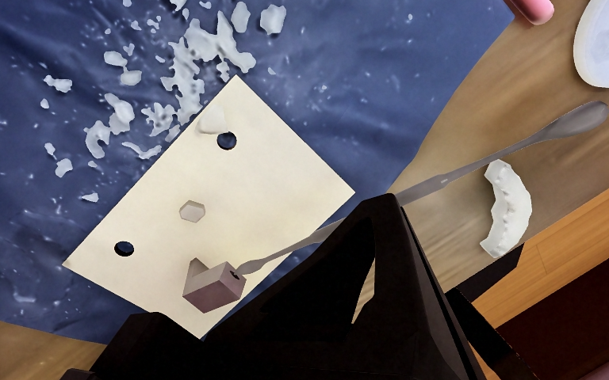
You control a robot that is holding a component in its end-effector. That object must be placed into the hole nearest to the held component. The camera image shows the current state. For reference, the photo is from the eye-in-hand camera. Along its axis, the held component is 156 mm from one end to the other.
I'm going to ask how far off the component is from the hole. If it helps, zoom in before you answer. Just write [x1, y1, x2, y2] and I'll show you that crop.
[180, 220, 290, 330]
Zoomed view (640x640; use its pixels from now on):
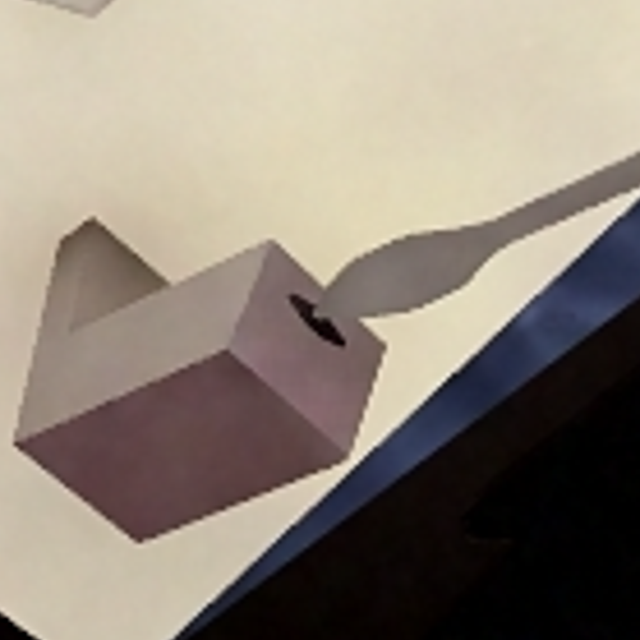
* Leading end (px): (314, 316)
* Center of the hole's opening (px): (317, 320)
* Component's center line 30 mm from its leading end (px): (584, 192)
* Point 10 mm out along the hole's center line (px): (397, 285)
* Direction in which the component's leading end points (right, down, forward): [-0.80, 0.43, 0.41]
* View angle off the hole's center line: 49 degrees
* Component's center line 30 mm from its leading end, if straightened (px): (587, 194)
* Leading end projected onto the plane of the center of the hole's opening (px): (248, 345)
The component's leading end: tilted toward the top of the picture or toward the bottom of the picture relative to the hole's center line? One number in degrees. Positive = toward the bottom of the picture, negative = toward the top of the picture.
0
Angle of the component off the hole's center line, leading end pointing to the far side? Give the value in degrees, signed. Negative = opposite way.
1
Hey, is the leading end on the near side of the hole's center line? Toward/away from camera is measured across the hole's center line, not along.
Yes
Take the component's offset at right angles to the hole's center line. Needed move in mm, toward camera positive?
-9.4 mm
